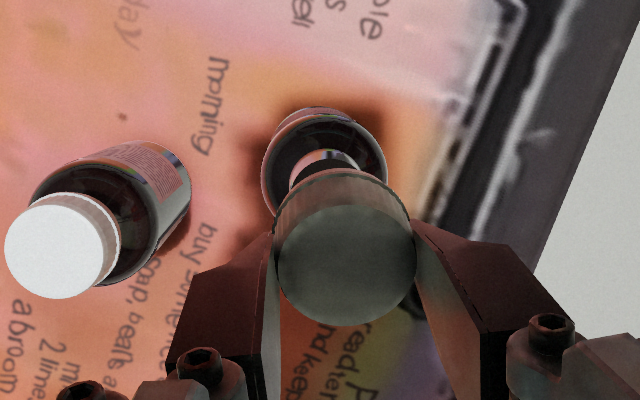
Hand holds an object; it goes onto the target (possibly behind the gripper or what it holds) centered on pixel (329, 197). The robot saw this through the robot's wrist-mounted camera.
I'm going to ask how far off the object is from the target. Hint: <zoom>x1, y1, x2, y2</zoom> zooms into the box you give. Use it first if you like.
<zoom>220, 100, 440, 320</zoom>
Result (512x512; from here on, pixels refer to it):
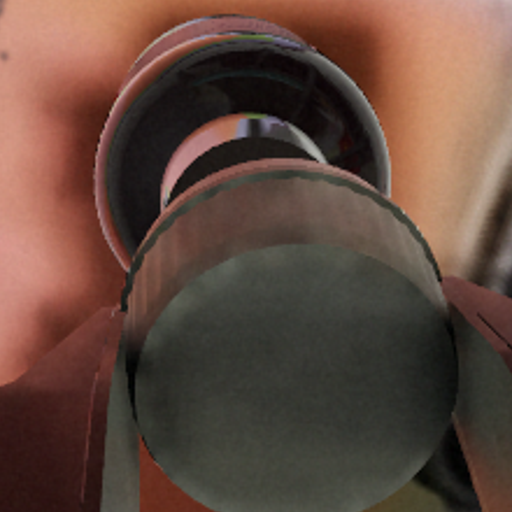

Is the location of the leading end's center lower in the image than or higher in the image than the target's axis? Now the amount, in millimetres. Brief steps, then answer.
Leading end at [277, 294], target at [255, 228]
Gap along the axis ≈ 31.9 mm
Pushed straight on, it lands at [259, 231]
Its miss has a component of 3.4 px down in the image
Scale that way ≈ 8.29 px/mm
Offset = 3.4 / 8.29 = 0.4 mm
=> 0.4 mm lower

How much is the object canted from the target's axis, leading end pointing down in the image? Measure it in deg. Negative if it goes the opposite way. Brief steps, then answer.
Leading end at [277, 294]
10 mm back along its center line: [287, 343]
If it were straight, that would be at [285, 321]
The difference has a component of 23.0 px down in the image
At about 10.75 px/mm, that's 23.0 / 10.75 = 2.1 mm
Its tail end leans asin(2.1 / 10) = 12° that way, so its leading end points up in the image
=> -12

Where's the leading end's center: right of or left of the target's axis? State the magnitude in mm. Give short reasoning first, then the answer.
Leading end at [277, 294], target at [255, 228]
Gap along the axis ≈ 31.9 mm
Pushed straight on, it lands at [259, 231]
Its miss has a component of 4.5 px right
Scale that way ≈ 8.44 px/mm
Offset = 4.5 / 8.44 = 0.5 mm
=> 0.5 mm right
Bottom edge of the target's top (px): [255, 318]
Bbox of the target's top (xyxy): [163, 136, 347, 317]
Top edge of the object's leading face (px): [281, 155]
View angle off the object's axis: 26°
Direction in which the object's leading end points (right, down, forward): [-0.06, -0.40, 0.92]
